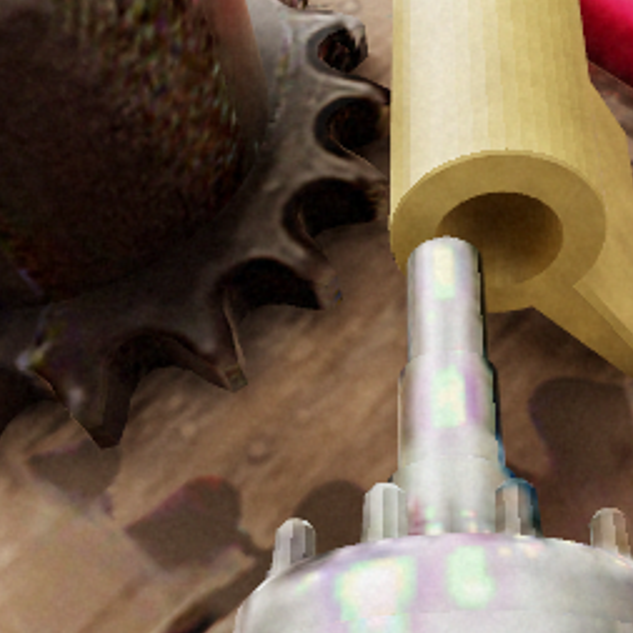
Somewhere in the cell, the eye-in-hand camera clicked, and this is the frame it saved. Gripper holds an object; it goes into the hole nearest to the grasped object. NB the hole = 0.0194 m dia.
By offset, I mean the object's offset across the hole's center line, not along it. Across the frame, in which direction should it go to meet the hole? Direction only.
right
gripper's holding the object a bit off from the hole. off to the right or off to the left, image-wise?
to the left
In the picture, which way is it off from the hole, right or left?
left
